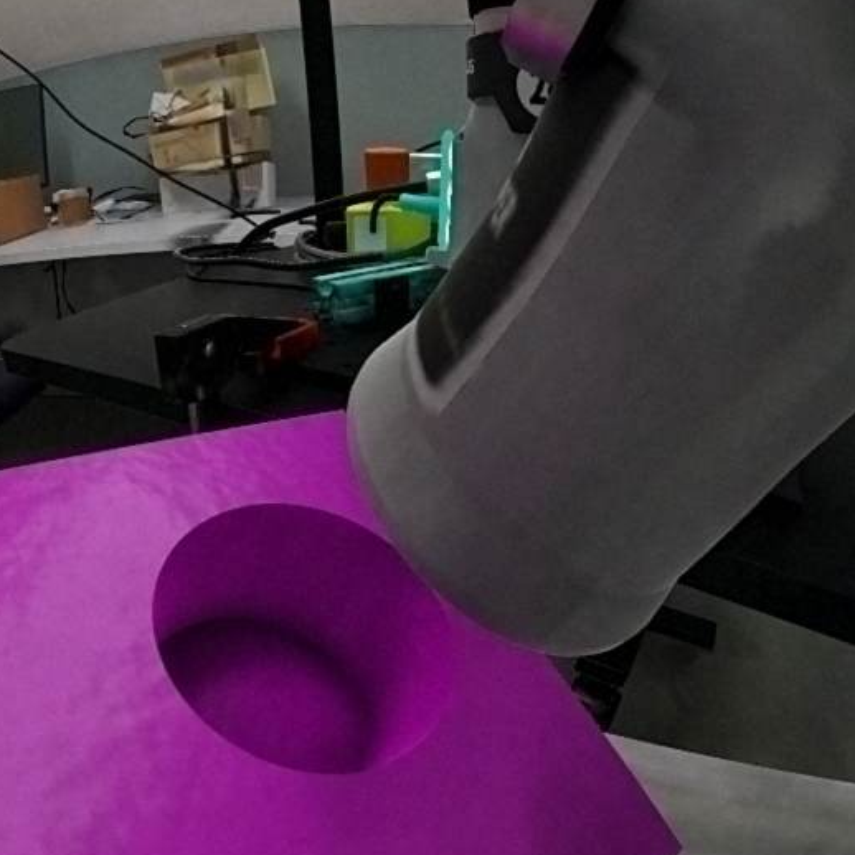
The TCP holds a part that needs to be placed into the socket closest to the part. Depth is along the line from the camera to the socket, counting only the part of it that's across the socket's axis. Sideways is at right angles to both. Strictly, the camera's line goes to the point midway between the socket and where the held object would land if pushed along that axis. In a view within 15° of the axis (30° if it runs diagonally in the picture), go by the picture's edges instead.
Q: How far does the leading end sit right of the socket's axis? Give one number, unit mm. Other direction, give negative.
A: 12.1
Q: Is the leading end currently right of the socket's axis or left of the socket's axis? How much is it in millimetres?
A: right, 12.1 mm
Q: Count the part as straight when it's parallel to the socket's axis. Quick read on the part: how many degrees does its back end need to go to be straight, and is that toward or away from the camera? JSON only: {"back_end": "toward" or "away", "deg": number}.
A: {"back_end": "away", "deg": 5}
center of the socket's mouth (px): (313, 622)
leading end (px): (515, 482)
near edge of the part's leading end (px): (446, 610)
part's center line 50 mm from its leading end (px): (803, 112)
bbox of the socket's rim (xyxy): [152, 503, 455, 773]
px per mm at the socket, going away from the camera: 5.3
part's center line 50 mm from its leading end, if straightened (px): (741, 74)
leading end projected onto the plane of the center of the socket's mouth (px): (396, 643)
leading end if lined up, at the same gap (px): (412, 447)
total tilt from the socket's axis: 8 deg
